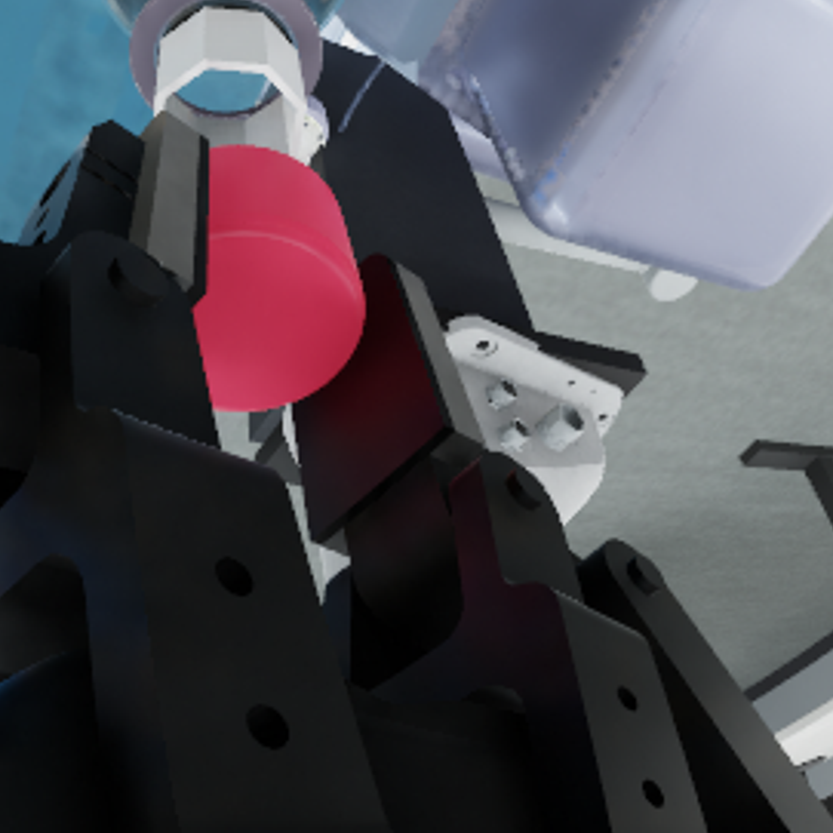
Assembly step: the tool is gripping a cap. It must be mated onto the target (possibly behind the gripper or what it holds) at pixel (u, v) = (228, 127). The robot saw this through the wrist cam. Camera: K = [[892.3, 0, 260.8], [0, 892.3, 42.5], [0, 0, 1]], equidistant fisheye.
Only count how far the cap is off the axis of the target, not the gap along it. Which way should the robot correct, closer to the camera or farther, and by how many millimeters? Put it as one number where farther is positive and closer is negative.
-6.0 mm
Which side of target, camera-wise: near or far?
Far.
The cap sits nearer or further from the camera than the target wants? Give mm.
Further, 6.0 mm.
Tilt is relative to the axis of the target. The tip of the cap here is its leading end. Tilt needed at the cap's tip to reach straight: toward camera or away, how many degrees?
Toward, 10°
